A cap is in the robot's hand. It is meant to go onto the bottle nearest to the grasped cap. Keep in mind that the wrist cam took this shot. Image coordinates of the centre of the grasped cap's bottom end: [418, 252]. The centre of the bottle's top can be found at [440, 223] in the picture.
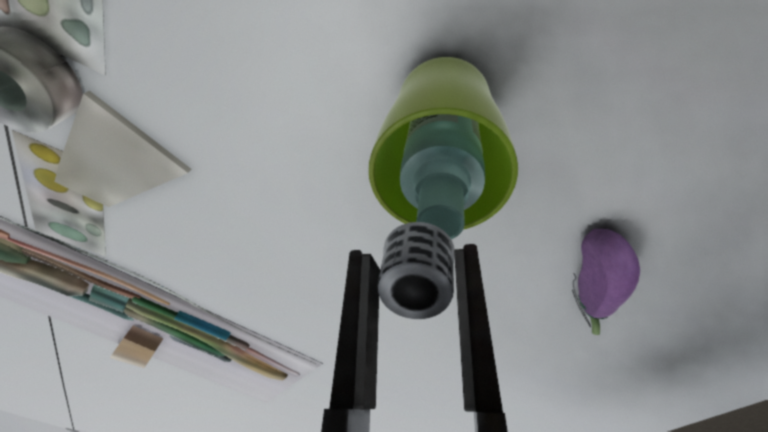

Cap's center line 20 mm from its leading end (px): [415, 286]
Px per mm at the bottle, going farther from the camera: 1.8
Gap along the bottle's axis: 17 mm
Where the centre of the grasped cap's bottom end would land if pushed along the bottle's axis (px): [421, 222]
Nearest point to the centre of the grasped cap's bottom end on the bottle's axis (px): [439, 253]
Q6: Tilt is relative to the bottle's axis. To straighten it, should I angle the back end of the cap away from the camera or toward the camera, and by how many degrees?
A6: Away from the camera, 10 degrees
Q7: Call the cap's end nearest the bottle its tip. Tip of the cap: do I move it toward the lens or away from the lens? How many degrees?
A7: Toward the lens, 10°
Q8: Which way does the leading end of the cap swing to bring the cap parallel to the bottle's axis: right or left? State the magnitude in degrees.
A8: 0°
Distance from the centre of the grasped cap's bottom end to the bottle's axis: 8 mm
